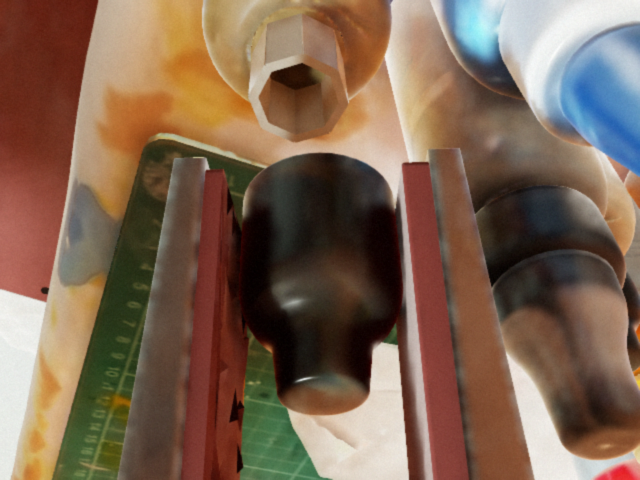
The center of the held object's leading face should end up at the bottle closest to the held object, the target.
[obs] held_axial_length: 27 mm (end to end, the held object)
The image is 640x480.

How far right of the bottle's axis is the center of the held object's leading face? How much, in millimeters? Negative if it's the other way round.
+2.3

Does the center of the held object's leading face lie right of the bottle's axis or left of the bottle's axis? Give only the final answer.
Right

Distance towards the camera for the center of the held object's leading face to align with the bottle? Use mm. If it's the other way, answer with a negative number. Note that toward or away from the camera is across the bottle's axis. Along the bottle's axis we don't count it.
+3.6

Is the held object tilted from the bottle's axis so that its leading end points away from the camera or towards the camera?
Towards

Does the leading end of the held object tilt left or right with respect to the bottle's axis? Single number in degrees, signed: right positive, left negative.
+1
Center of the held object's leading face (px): (318, 204)
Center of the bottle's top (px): (298, 100)
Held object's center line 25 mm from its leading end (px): (324, 380)
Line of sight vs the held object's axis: 48 deg
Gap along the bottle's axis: 20.8 mm
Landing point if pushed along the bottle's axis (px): (314, 120)
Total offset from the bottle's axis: 4.2 mm
